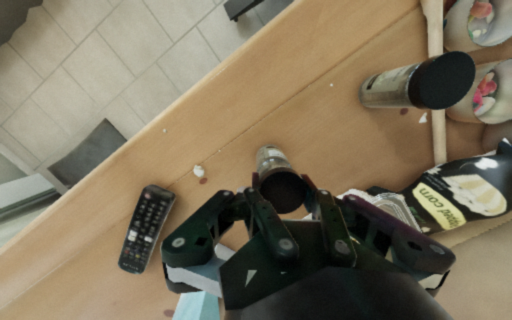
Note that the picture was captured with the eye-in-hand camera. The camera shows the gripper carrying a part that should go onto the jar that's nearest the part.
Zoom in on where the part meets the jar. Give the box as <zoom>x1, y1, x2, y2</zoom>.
<zoom>230, 120, 330, 220</zoom>
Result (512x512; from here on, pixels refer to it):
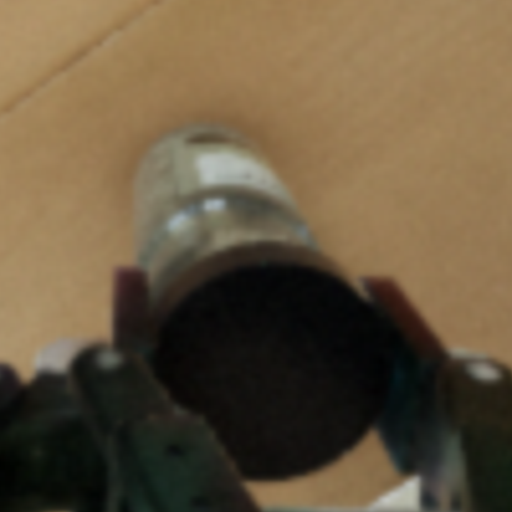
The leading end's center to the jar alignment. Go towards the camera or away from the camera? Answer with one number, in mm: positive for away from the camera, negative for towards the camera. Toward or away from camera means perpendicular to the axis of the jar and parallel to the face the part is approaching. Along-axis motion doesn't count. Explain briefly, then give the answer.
Leading end at (260, 349), jar at (238, 318)
Gap along the axis ≈ 3.2 mm
Pushed straight on, it lands at (258, 341)
Its miss has a component of 27.8 px away from the camera
Scale that way ≈ 4.82 px/mm
Offset = 27.8 / 4.82 = 5.8 mm
Answer: -5.8
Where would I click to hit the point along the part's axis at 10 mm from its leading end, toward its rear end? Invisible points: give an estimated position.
(269, 376)
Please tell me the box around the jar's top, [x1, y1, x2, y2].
[142, 228, 333, 403]
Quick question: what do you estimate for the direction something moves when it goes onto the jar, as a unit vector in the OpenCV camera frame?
[-0.01, -0.30, 0.95]
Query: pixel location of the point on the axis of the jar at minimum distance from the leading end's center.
(240, 326)
